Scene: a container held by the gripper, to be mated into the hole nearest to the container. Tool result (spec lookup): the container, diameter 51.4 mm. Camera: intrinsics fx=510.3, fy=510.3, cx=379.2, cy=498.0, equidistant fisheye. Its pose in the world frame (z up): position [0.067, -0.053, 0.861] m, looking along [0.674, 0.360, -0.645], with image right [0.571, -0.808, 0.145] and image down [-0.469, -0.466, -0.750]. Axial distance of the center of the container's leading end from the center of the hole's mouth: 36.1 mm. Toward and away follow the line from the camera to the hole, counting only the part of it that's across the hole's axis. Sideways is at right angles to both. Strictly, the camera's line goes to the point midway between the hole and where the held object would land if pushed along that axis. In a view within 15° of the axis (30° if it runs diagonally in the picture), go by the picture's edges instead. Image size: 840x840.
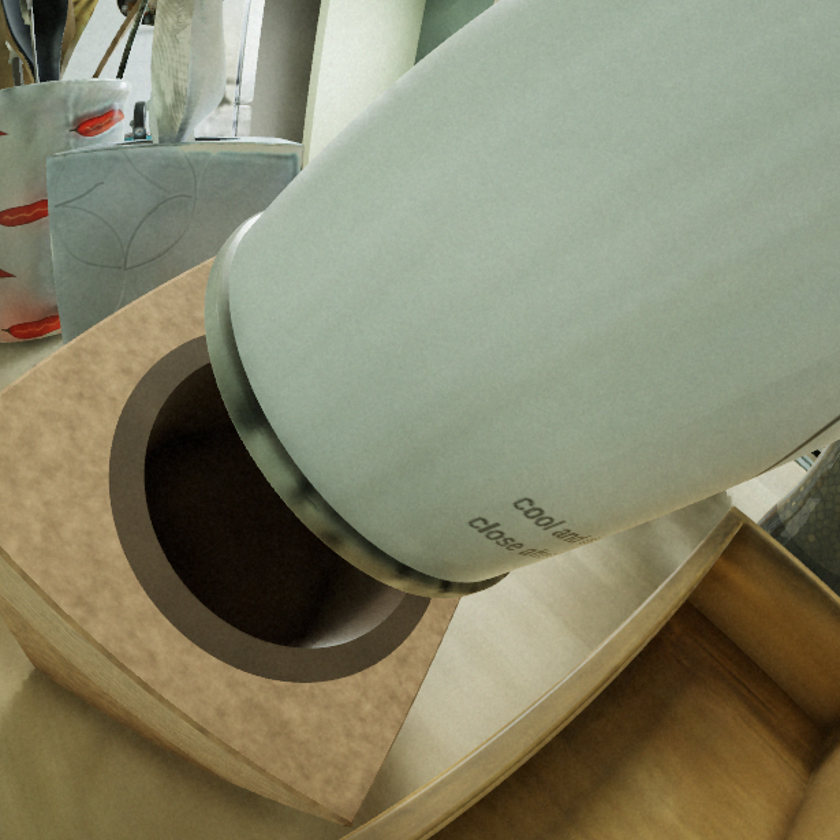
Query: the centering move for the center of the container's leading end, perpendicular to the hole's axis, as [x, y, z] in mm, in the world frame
[6.4, -2.5, -1.8]
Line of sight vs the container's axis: 60 degrees
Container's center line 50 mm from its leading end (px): [785, 154]
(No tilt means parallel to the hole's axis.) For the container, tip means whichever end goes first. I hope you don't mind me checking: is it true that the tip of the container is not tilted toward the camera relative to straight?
No
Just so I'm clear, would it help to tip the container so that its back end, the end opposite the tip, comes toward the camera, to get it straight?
Yes
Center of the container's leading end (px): [397, 384]
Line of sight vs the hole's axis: 36 degrees
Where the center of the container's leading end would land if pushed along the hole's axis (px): [266, 489]
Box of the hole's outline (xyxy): [144, 351, 422, 647]
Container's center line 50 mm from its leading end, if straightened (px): [785, 116]
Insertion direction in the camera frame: [-0.59, 0.33, 0.73]
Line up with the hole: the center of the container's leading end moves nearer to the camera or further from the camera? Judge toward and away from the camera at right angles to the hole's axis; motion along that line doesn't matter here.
Further
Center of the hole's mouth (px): [301, 486]
